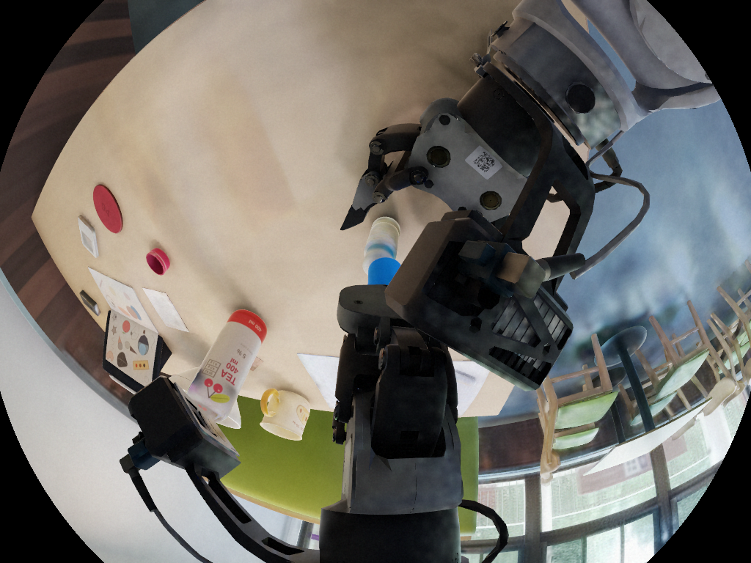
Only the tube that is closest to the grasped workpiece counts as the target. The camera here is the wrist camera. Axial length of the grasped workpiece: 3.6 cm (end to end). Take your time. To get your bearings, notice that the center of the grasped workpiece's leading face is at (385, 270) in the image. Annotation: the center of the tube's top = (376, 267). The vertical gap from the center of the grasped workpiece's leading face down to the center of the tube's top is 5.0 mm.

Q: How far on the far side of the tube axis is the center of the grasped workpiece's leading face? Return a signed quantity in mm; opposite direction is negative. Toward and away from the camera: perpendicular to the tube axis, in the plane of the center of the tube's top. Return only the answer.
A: -3.1

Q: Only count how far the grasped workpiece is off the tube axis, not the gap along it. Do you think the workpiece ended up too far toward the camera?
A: Yes

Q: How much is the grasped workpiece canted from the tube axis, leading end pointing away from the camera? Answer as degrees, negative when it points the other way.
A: -1

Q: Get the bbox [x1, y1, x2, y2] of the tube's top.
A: [362, 255, 391, 279]

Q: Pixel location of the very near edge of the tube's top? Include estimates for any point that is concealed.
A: (379, 256)

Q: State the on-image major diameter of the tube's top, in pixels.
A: 29 px

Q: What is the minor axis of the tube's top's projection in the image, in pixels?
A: 23 px

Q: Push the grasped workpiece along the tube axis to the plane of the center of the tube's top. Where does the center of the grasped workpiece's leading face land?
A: (386, 266)

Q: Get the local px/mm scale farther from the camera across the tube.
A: 1.1

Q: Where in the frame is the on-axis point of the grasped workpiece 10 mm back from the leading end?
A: (385, 280)

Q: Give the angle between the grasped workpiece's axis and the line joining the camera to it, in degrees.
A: 40°

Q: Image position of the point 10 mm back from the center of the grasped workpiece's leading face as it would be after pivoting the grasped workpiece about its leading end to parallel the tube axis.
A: (383, 279)

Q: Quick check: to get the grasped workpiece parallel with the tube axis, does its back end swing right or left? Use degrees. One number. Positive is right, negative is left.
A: -8

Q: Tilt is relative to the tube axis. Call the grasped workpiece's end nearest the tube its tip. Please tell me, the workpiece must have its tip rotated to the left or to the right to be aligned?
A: To the right.
